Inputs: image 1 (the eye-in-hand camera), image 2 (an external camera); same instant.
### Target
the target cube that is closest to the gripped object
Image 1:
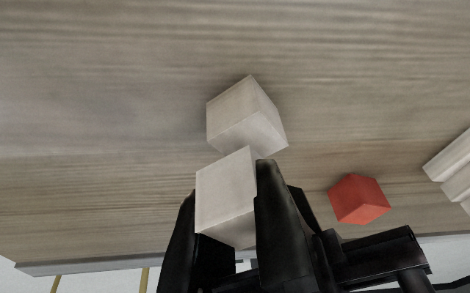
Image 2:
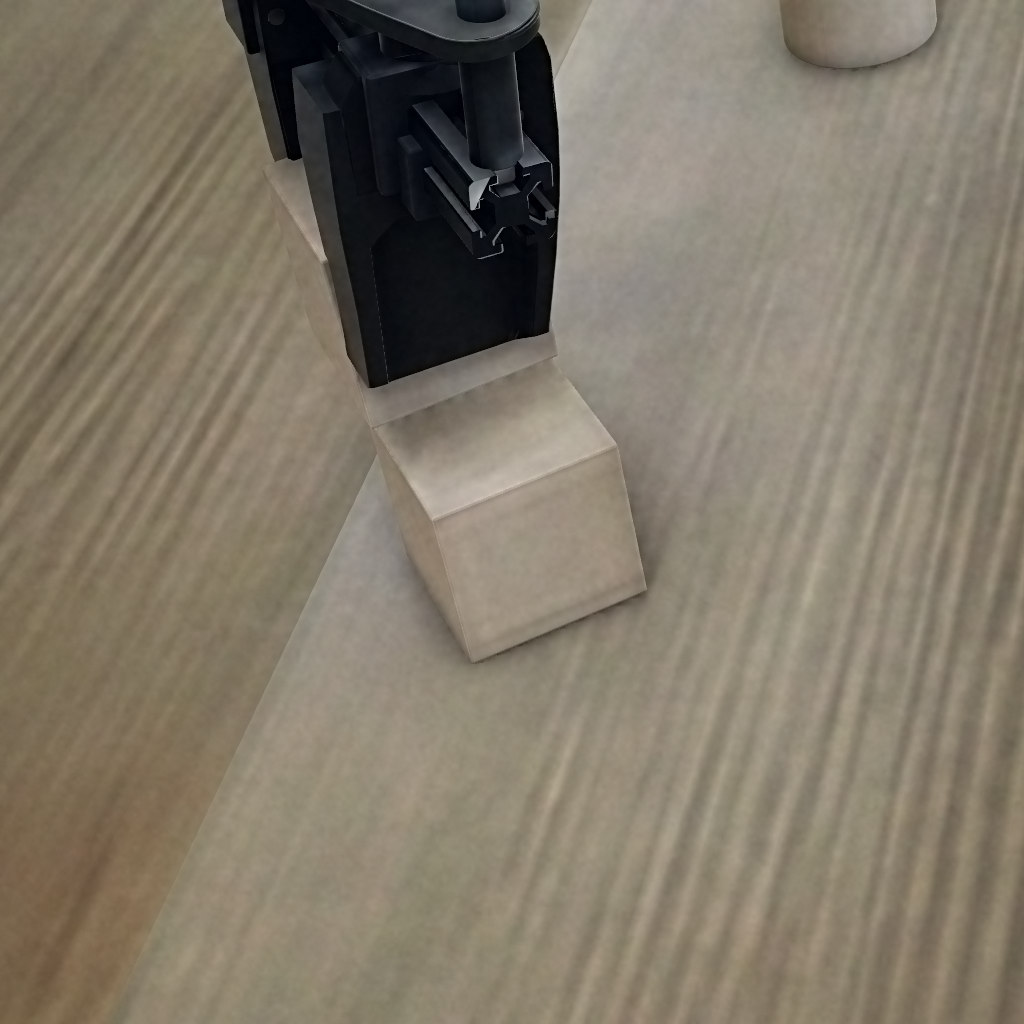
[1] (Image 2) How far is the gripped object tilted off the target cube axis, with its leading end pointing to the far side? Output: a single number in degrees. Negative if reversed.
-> 0
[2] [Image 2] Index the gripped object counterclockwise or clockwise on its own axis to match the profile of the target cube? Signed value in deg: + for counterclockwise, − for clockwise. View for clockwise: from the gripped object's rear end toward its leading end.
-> 1
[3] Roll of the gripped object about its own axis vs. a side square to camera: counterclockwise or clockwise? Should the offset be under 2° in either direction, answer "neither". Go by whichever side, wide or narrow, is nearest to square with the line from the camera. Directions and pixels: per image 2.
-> counterclockwise
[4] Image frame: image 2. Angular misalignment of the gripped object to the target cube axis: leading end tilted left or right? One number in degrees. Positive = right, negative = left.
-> 0
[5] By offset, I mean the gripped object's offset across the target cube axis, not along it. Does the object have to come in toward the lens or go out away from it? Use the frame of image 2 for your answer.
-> in
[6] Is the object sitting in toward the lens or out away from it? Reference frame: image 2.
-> out
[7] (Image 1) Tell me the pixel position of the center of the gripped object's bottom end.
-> (239, 173)
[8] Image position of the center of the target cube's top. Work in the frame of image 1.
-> (249, 143)
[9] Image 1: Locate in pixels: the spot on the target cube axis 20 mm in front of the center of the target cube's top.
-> (255, 178)
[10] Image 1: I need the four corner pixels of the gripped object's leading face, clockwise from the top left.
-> (195, 171), (249, 144), (280, 174), (232, 195)
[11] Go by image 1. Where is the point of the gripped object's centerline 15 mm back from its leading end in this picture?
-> (242, 201)
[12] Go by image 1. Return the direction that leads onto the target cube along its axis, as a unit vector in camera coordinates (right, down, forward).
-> [-0.09, -0.74, 0.67]
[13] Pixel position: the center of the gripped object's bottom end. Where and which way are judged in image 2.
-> (432, 342)
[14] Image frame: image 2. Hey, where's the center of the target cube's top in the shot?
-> (488, 427)
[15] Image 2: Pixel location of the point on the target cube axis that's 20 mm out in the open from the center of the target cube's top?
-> (460, 315)
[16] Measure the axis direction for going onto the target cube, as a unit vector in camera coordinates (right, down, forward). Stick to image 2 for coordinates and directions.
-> [0.19, 0.75, 0.64]
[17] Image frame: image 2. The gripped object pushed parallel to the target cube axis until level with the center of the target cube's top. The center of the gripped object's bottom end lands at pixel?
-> (448, 402)
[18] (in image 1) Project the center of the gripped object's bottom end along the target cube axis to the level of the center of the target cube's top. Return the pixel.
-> (237, 154)
